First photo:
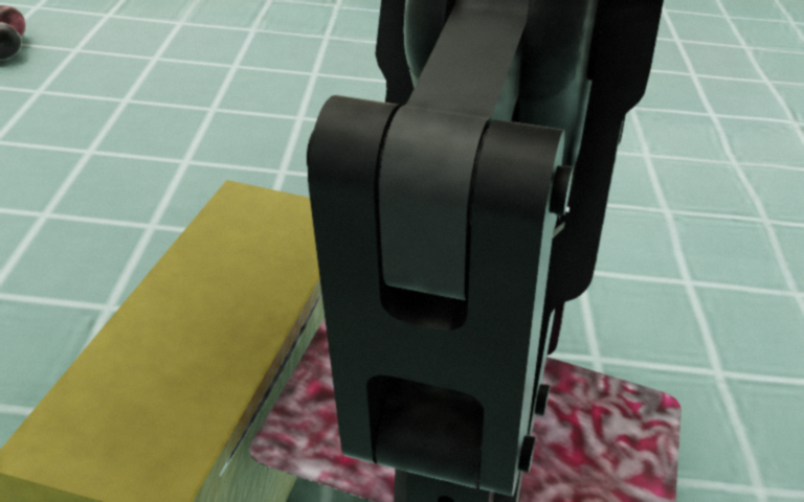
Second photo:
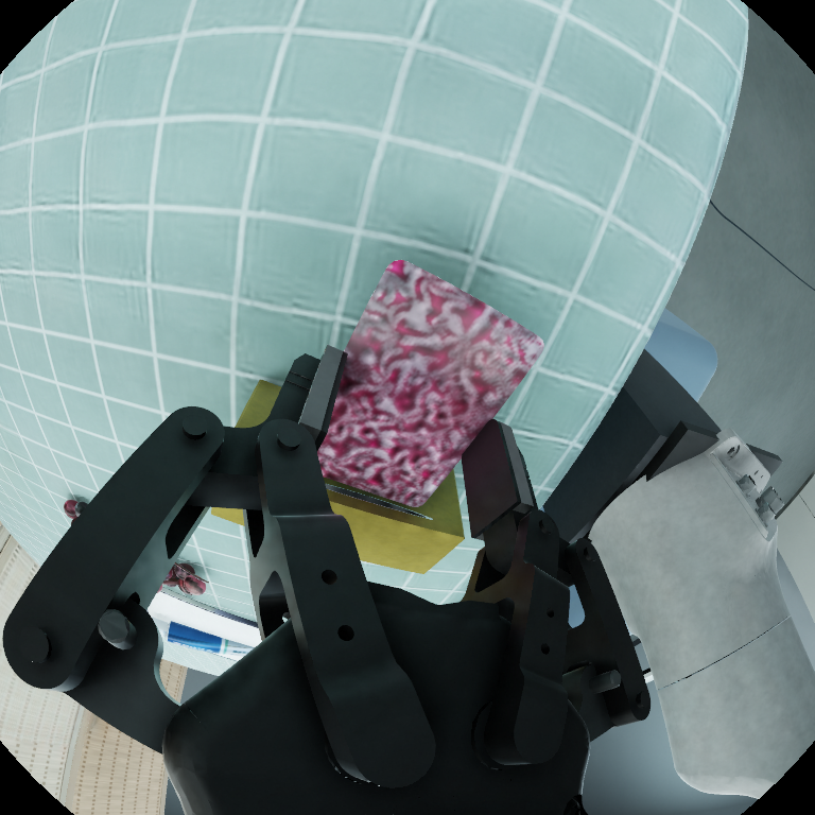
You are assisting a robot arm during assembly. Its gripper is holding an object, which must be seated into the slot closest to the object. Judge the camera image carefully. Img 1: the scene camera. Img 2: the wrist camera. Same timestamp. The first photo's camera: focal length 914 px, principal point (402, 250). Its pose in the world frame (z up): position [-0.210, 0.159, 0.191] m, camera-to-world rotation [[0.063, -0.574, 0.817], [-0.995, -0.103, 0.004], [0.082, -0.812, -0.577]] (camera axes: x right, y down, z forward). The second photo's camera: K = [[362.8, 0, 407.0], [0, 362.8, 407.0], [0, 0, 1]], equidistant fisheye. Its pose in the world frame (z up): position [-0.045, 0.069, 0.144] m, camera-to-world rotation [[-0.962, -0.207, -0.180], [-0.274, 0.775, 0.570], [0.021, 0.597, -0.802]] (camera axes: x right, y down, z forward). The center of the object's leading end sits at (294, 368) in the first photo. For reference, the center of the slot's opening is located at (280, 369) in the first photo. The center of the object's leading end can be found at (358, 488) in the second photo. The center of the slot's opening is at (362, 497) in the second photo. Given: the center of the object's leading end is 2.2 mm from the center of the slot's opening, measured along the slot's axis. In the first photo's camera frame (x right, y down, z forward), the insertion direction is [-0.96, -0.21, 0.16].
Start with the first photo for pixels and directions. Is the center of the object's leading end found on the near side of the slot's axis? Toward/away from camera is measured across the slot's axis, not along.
No
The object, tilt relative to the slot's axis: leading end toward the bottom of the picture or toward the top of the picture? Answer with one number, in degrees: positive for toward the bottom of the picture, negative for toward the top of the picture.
-4
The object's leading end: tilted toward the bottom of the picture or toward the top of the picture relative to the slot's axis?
Up
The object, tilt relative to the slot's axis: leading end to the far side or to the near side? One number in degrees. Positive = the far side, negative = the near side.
-1
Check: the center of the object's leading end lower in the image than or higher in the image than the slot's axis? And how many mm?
Higher, 1.0 mm
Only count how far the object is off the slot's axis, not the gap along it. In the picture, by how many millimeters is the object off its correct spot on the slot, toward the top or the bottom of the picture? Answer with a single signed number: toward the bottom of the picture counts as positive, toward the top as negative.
-1.0 mm
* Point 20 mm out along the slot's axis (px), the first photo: (367, 390)
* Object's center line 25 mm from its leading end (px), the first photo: (400, 401)
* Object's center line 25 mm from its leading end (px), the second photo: (385, 446)
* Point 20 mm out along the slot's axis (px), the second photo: (382, 466)
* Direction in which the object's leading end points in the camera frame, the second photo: [-0.47, 0.75, 0.47]
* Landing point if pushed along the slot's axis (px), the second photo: (356, 492)
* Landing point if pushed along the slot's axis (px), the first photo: (285, 366)
